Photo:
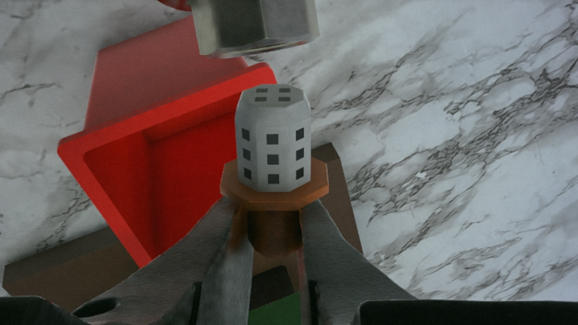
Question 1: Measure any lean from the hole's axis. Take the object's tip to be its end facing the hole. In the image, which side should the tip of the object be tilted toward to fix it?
Left
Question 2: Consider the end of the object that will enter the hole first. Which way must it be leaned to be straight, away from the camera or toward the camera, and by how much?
Away from the camera, 21°
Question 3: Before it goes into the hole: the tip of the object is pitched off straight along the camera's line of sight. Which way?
Toward the lens
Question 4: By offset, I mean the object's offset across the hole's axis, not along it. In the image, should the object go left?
Yes
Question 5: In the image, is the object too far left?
No
